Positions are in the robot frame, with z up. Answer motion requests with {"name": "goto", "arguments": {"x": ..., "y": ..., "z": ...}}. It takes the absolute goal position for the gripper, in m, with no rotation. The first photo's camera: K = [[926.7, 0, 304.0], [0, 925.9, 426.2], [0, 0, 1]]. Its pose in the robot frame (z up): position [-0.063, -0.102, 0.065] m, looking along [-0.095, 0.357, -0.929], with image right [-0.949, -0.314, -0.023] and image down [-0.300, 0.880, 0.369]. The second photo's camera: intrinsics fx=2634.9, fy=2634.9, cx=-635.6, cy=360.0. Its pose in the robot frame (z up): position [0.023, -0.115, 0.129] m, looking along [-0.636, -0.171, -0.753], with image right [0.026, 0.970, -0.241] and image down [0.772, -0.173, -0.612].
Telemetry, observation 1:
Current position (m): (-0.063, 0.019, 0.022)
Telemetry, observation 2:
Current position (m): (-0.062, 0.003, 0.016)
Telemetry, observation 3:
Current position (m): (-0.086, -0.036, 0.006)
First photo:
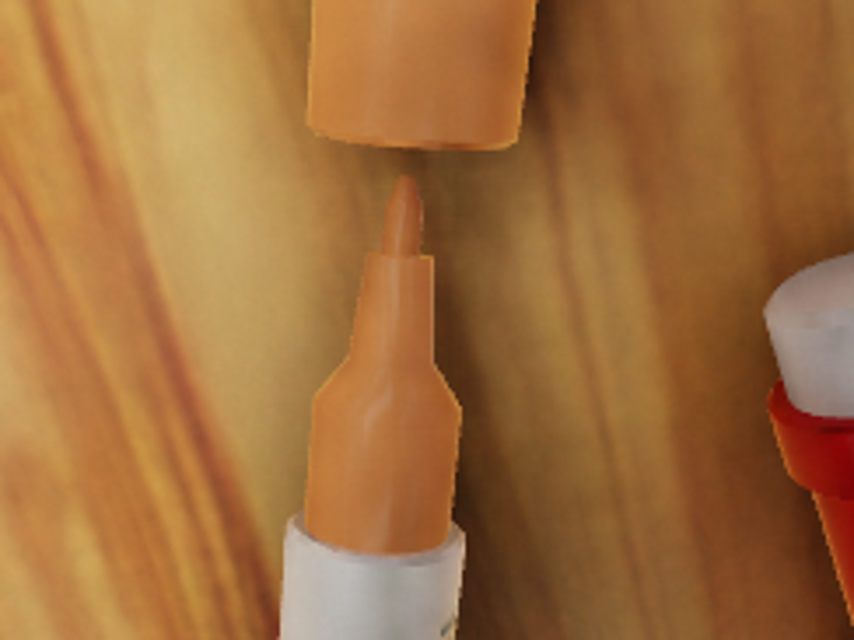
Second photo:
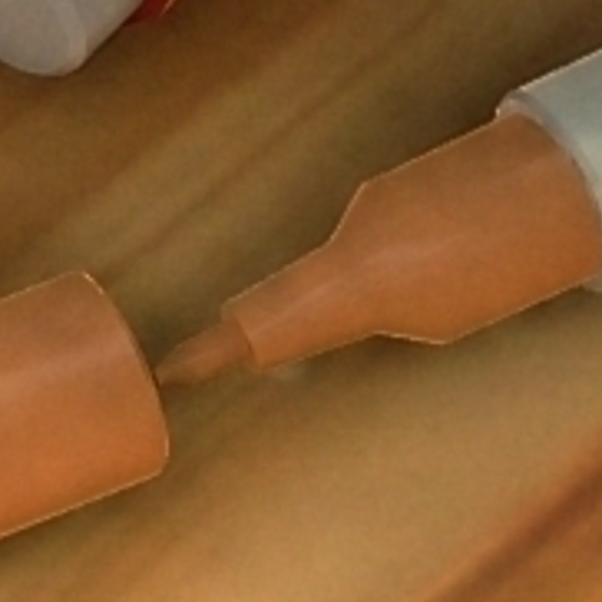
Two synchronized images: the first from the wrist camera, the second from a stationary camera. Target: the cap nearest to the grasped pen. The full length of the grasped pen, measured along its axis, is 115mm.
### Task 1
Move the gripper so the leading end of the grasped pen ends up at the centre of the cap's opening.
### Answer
{"name": "goto", "arguments": {"x": -0.085, "y": -0.038, "z": 0.008}}

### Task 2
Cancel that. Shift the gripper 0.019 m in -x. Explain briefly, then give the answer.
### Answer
Now at (-0.086, -0.036, 0.006)
Move by (-0.019, 0.000, 0.000)
x: -0.086 - 0.019 = -0.105
y: -0.036 + 0.000 = -0.036
z: 0.006 + 0.000 = 0.006
Answer: {"name": "goto", "arguments": {"x": -0.105, "y": -0.036, "z": 0.006}}

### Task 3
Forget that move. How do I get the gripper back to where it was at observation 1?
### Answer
{"name": "goto", "arguments": {"x": -0.063, "y": 0.019, "z": 0.022}}
